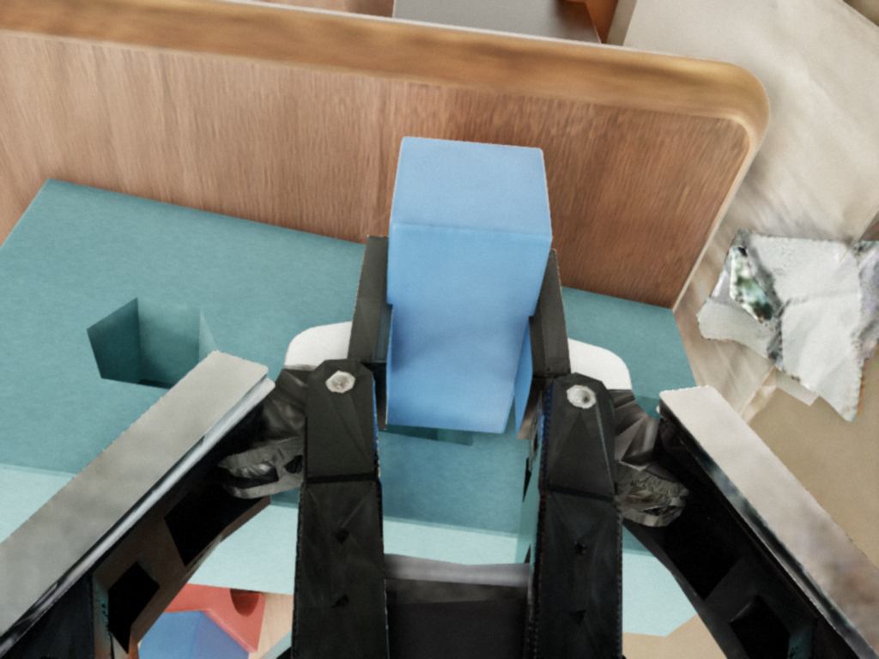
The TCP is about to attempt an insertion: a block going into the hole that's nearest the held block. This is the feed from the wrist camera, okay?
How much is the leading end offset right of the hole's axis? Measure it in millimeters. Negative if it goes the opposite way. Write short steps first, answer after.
Leading end at [445, 382], hole at [414, 386]
Gap along the axis ≈ 3.1 mm
Pushed straight in, it lands at [442, 389]
Its miss has a component of 27.1 px right
Scale that way ≈ 3.95 px/mm
Offset = 27.1 / 3.95 = 6.9 mm
Final answer: 6.9
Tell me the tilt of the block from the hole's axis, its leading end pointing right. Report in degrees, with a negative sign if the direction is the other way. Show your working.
Leading end at [445, 382]
50 mm back along its center line: [465, 224]
If it were straight, that would be at [512, 230]
The difference has a component of 45.7 px left
At about 5.0 px/mm, that's 45.7 / 5.0 = 9.1 mm
Its tail end leans asin(9.1 / 50) = 10° that way, so its leading end points right
Final answer: 10
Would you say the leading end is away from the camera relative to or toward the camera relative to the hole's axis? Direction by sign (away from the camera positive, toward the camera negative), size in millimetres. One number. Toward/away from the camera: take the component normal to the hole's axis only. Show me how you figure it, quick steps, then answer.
Leading end at [445, 382], hole at [414, 386]
Gap along the axis ≈ 3.1 mm
Pushed straight in, it lands at [442, 389]
Its miss has a component of 7.9 px away from the camera
Scale that way ≈ 3.0 px/mm
Offset = 7.9 / 3.0 = 2.6 mm
Final answer: 2.6
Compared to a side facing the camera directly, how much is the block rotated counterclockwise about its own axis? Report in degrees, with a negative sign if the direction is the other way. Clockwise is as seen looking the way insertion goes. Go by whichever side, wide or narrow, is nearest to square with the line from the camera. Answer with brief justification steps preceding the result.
Across its leading end, its midline runs from [388, 377] to [503, 386]
Square to the camera, that would run from [388, 374] to [503, 389]
So it's rolled about 3° counterclockwise
Final answer: 3
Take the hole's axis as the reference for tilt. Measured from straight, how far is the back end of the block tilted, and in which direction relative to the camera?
3°, toward the camera
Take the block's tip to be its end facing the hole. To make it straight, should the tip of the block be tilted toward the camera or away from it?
The tip should be tilted 3° toward the camera.
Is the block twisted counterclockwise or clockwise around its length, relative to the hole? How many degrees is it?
clockwise, 2°
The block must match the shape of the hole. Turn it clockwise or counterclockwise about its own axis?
counterclockwise
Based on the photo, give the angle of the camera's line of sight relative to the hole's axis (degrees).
40°
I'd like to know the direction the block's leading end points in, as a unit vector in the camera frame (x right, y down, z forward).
[-0.07, 0.69, 0.72]
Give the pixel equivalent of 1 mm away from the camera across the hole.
3.0
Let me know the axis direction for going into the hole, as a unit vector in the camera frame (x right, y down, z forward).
[-0.26, 0.66, 0.70]
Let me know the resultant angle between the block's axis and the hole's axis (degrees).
11°
